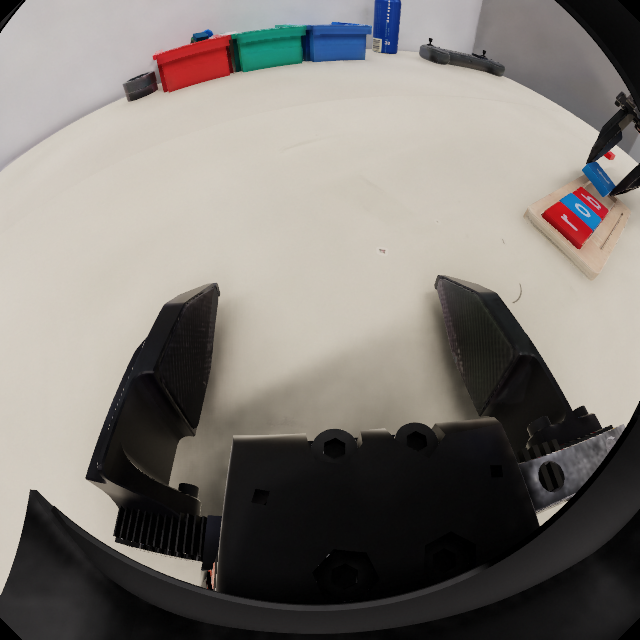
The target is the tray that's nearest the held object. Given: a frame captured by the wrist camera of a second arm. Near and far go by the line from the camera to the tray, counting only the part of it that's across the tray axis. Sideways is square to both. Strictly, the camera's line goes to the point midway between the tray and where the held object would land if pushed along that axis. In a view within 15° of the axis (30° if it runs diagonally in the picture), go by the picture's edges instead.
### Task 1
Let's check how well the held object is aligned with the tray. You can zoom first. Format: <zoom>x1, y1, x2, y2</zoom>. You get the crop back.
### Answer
<zoom>540, 140, 640, 240</zoom>
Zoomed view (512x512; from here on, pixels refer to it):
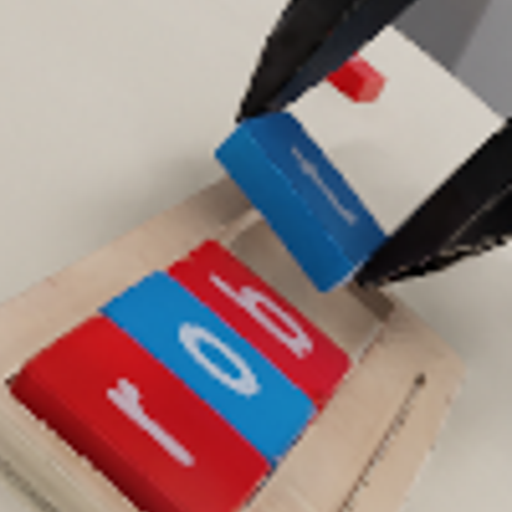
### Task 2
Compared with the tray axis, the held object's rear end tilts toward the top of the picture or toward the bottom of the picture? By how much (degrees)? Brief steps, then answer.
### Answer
Bottom at [291, 213]
10 mm back along its center line: [323, 181]
If it were straight, that would be at [314, 171]
The difference has a component of 12.4 px toward the bottom of the picture
At about 5.48 px/mm, that's 12.4 / 5.48 = 2.3 mm
Its rear end leans asin(2.3 / 10) = 13° that way, so its bottom points toward the top of the picture
Final answer: 13° down
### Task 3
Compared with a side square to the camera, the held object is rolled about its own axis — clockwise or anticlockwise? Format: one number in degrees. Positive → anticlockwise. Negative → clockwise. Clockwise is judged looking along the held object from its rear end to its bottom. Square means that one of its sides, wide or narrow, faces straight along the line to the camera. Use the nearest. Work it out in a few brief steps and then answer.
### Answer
Across its bottom, its midline runs from [237, 144] to [344, 284]
Square to the camera, that would run from [234, 146] to [346, 282]
So it's rolled about 6° clockwise
Final answer: -6
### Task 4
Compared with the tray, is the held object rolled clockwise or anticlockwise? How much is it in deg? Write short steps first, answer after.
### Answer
Across its bottom, its midline runs from [237, 144] to [344, 284]
Matched to the tray, that would run from [234, 145] to [346, 282]
So it's rolled about 5° clockwise
Final answer: 5° clockwise
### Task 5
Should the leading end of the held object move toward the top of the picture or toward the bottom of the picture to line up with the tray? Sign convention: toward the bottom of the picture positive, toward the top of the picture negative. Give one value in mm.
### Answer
8.5
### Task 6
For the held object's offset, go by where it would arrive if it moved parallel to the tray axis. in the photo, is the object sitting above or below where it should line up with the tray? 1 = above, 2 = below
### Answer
1
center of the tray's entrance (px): [305, 279]
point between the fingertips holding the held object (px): [298, 204]
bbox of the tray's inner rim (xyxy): [192, 196, 397, 382]
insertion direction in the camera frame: [0.02, 0.52, 0.85]
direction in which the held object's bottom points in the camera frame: [-0.06, 0.31, 0.95]
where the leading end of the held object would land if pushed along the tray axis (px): [273, 245]
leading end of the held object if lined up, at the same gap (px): [324, 247]
